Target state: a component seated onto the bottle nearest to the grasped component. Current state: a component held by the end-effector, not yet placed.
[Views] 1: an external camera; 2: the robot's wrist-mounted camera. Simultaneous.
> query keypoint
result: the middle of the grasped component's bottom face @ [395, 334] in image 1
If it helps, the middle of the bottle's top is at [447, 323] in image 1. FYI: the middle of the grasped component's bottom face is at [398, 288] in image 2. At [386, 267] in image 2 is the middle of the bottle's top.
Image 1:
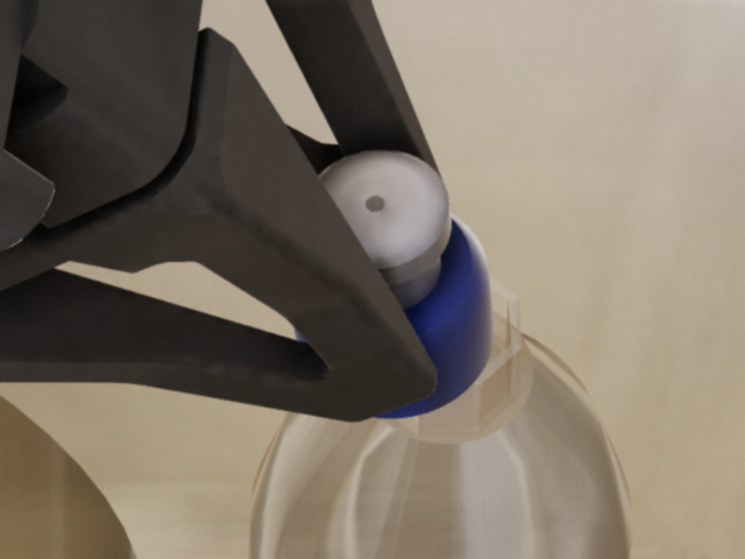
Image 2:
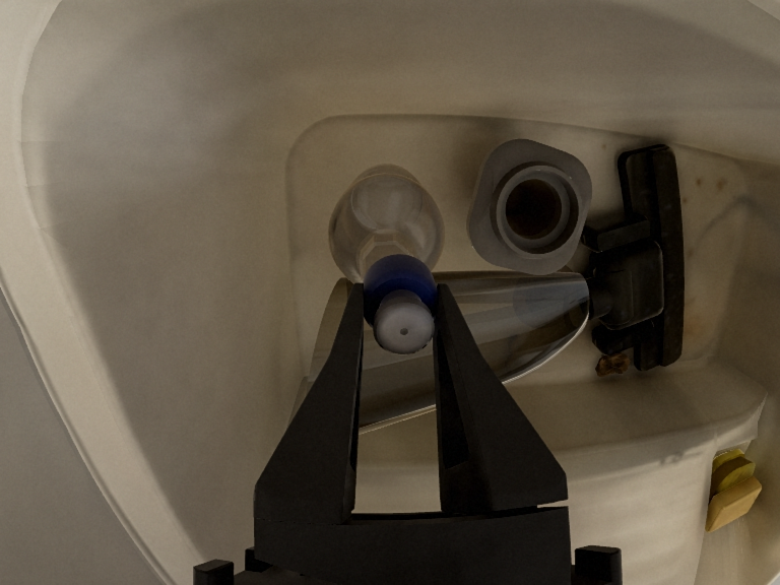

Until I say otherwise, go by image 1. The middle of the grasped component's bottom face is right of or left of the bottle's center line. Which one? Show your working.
Leading end at [395, 334], bottle at [447, 323]
Gap along the axis ≈ 3.3 mm
Pushed straight on, it lands at [395, 347]
Its miss has a component of 51.4 px left
Scale that way ≈ 7.41 px/mm
Offset = 51.4 / 7.41 = 6.9 mm
Answer: Left
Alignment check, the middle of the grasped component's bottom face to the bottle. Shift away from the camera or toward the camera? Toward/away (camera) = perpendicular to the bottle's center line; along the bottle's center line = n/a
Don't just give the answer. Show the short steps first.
Image 1: leading end at [395, 334], bottle at [447, 323]
Image 2: leading end at [398, 288], bottle at [386, 267]
Let g be the gap along the axis, d the offset away from image 1's camera, and s the offset to the right in image 1
s ≈ -6.9 mm
In image 1 it looks -1.6 mm out along the axis: 0.56 g + 0.83 d + 0.01 s = -1.6
In image 2 it looks 4.1 mm across the axis (right is positive): -1.0 d = 4.1
Solving: g = 3.3 mm, d = -4.1 mm
Answer: Away
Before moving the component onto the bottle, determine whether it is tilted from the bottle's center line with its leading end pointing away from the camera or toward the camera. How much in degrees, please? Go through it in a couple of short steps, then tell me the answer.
Leading end at [395, 334]
30 mm back along its center line: [375, 203]
If it were straight, that would be at [396, 199]
The difference has a component of 4.6 px toward the camera
At about 6.42 px/mm, that's 4.6 / 6.42 = 0.7 mm
Its rear end leans asin(0.7 / 30) = 1° that way, so its leading end points away from the camera
Answer: Away, 1 degree
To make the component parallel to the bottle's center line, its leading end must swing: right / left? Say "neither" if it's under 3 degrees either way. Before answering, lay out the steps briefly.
Leading end at [395, 334]
30 mm back along its center line: [375, 203]
If it were straight, that would be at [396, 199]
The difference has a component of 21.7 px left
At about 8.02 px/mm, that's 21.7 / 8.02 = 2.7 mm
Its rear end leans asin(2.7 / 30) = 5° that way, so its leading end points right
Answer: Left
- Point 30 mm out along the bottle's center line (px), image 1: [452, 190]
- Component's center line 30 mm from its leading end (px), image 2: [404, 331]
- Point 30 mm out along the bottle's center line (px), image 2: [387, 297]
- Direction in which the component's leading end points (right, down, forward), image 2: [-0.04, -0.44, 0.90]
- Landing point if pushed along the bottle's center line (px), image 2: [398, 285]
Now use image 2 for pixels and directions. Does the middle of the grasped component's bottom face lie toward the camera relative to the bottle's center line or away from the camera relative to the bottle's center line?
Away
